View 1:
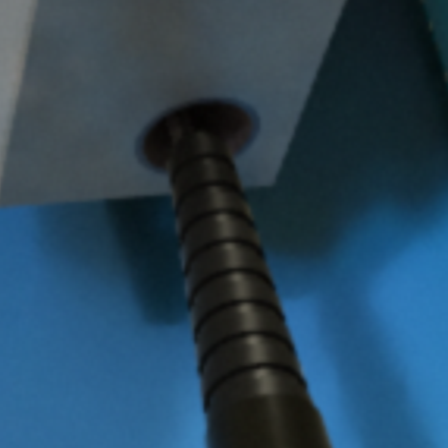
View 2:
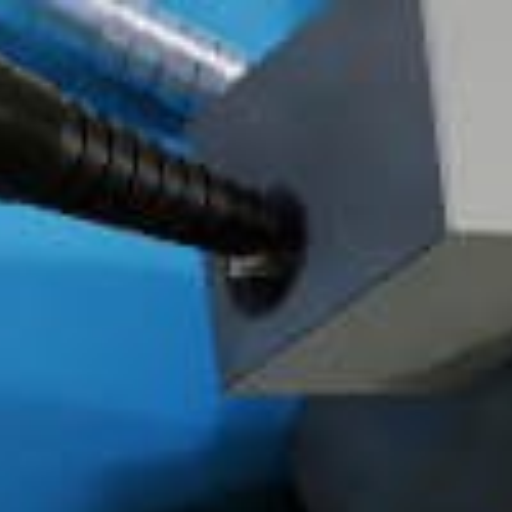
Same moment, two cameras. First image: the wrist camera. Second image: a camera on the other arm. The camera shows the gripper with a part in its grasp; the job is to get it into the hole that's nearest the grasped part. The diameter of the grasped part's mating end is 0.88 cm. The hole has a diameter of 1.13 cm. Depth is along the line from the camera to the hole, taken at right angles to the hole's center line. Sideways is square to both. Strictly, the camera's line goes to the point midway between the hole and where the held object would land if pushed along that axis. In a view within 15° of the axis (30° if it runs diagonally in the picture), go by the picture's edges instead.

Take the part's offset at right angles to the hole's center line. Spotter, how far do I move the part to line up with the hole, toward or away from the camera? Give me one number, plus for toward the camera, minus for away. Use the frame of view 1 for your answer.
-2.6 mm
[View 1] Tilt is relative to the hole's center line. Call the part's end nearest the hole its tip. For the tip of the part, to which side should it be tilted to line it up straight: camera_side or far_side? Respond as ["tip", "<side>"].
["tip", "camera_side"]
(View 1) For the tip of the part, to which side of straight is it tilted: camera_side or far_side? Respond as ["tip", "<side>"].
["tip", "far_side"]
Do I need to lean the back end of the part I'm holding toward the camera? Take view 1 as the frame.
No.
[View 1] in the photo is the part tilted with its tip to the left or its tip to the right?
right
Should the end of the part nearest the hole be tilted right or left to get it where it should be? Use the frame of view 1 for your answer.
left
